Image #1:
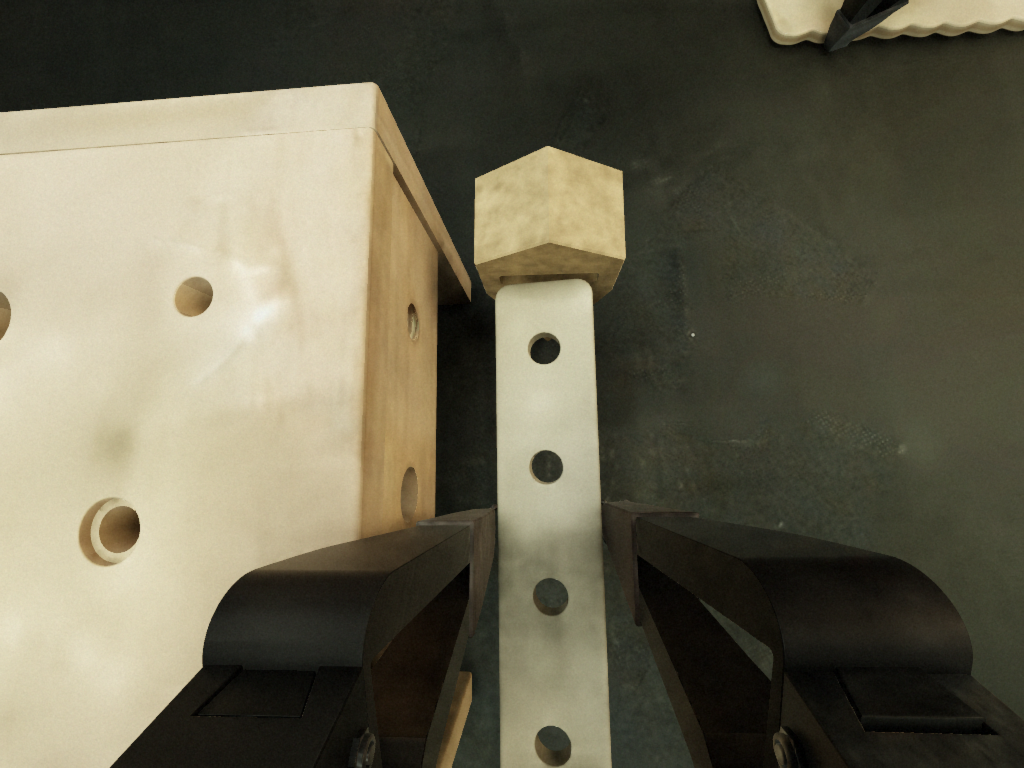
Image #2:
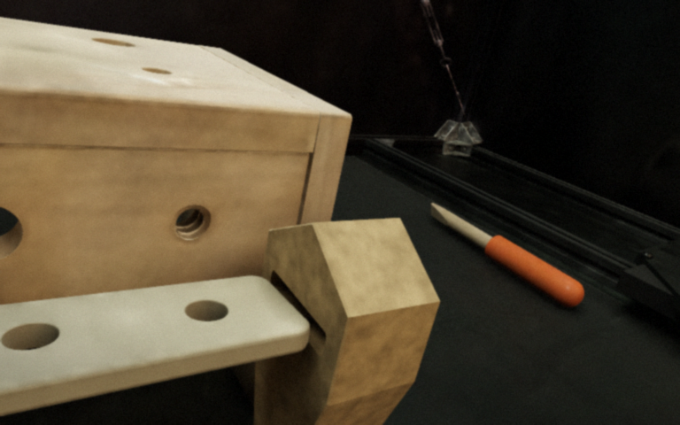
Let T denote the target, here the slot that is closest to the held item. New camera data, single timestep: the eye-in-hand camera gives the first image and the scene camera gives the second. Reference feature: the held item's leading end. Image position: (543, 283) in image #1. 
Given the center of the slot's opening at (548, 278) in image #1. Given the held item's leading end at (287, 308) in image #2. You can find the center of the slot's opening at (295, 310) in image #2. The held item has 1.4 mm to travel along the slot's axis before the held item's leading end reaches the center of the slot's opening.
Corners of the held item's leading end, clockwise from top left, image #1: (499, 283), (587, 276), (587, 284), (503, 290)
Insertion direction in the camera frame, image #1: [0.00, -0.99, 0.14]
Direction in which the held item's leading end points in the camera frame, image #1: [-0.01, -0.99, 0.14]
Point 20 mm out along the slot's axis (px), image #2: (220, 321)
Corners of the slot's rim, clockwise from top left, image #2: (272, 268), (327, 334), (321, 358), (268, 289)
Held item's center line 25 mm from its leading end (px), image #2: (192, 324)
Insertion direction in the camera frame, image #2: [0.84, -0.04, 0.54]
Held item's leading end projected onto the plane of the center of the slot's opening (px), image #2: (292, 308)
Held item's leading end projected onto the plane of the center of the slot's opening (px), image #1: (543, 279)

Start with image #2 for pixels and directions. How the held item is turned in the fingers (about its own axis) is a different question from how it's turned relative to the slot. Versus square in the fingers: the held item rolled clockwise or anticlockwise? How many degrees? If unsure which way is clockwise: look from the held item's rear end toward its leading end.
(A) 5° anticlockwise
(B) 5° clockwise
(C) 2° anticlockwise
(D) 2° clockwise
A

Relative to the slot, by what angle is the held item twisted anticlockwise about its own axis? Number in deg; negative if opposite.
5

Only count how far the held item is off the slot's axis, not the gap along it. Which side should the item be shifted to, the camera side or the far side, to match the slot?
The camera side, 2 mm.

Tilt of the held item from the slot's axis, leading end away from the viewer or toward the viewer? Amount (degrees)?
1° away

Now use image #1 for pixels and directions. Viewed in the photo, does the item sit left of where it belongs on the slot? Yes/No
Yes

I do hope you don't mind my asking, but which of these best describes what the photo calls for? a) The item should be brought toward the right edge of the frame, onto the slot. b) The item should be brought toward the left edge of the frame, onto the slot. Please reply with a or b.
a
